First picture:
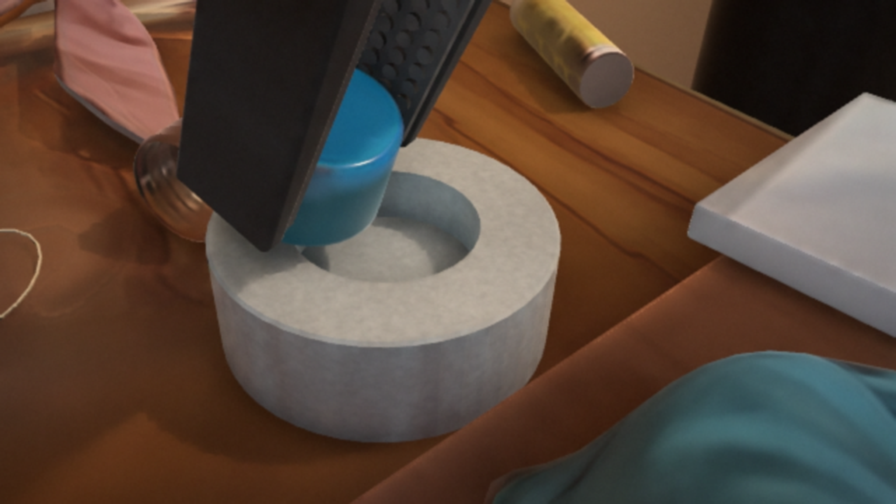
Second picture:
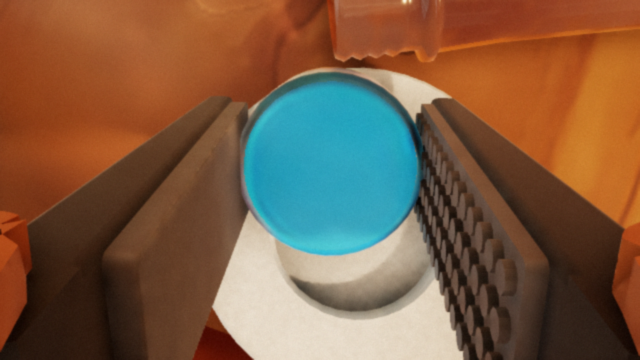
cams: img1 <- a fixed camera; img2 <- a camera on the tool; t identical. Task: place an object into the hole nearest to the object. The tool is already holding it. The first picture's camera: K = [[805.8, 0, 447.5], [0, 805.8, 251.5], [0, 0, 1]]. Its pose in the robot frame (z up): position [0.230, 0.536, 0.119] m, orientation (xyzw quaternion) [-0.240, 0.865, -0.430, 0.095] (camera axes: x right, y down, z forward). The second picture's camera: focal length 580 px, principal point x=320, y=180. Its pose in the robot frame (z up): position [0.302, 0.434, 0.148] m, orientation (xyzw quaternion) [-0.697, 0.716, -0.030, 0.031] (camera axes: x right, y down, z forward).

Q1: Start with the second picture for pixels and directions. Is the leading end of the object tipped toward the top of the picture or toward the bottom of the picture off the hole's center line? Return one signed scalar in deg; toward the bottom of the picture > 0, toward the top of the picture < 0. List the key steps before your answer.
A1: Leading end at x=331, y=147
20 mm back along its center line: x=330, y=168
If it were straight, that would be at x=333, y=130
The difference has a component of 36.6 px toward the bottom of the picture
At about 5.85 px/mm, that's 36.6 / 5.85 = 6.3 mm
Its tail end leans asin(6.3 / 20) = 18° that way, so its leading end points toward the top of the picture
So: -18
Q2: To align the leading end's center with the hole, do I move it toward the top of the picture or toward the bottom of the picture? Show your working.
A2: Leading end at x=331, y=147, hole at x=358, y=228
Gap along the axis ≈ 5.6 mm
Pushed straight in, it lands at x=330, y=151
Its miss has a component of 77.4 px toward the top of the picture
Scale that way ≈ 4.7 px/mm
Offset = 77.4 / 4.7 = 16.5 mm
So: Down
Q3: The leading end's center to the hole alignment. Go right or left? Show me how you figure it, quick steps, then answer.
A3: Leading end at x=331, y=147, hole at x=358, y=228
Gap along the axis ≈ 5.6 mm
Pushed straight in, it lands at x=330, y=151
Its miss has a component of 27.5 px left
Scale that way ≈ 4.72 px/mm
Offset = 27.5 / 4.72 = 5.8 mm
So: Right
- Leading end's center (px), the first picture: x=300, y=184
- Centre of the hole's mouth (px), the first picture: x=385, y=221
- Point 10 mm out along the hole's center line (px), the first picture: x=385, y=179
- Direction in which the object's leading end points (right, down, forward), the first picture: [-0.29, 0.63, 0.72]
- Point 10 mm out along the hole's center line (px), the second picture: x=362, y=228
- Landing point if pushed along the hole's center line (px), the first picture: x=302, y=208
